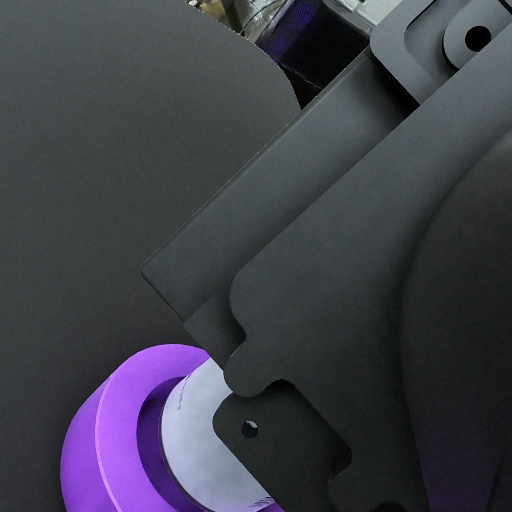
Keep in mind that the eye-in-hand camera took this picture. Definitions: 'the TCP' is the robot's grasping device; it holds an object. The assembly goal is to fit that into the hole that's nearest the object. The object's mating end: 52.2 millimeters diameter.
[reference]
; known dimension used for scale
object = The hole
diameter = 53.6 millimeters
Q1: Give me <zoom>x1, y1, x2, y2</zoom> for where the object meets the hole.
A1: <zoom>90, 272, 330, 512</zoom>
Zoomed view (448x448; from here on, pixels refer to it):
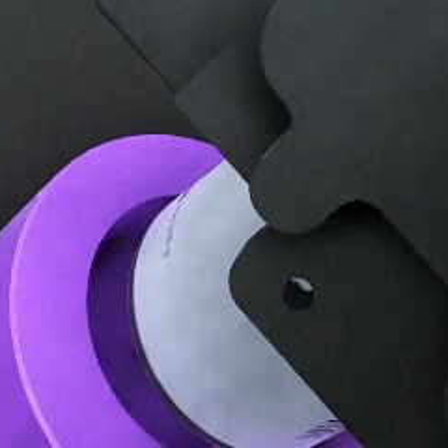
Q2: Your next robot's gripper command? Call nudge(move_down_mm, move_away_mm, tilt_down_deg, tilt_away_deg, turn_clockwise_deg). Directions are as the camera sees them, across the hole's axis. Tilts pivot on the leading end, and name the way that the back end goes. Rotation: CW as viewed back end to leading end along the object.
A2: nudge(-3.1, -3.6, -1, -1, 0)
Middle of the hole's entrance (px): (211, 320)
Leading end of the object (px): (240, 320)
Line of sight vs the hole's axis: 41°
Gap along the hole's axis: 3.0 mm
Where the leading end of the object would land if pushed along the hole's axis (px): (231, 326)
